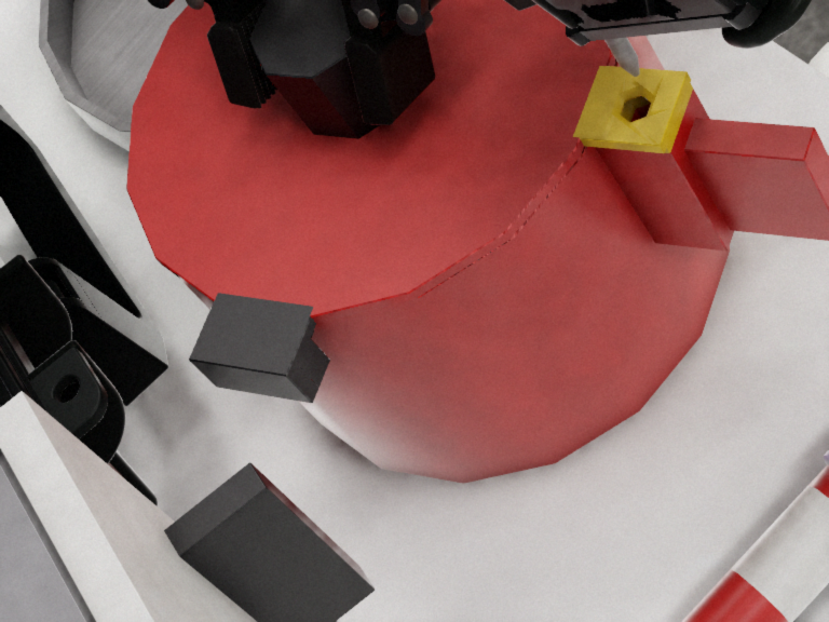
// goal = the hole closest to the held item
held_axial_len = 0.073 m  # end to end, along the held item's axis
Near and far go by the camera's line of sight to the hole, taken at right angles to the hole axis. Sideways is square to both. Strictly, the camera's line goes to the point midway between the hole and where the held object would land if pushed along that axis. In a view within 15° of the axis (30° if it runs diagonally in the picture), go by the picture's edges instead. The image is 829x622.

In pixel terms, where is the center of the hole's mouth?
x=633, y=105
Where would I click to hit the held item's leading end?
x=636, y=74
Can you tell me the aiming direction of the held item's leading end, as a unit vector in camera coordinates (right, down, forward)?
[0.40, 0.48, 0.78]
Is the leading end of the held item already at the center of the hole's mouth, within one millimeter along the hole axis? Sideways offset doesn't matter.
No
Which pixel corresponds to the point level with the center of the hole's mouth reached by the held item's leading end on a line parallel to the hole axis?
x=650, y=98
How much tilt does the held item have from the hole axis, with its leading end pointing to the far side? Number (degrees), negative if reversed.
0
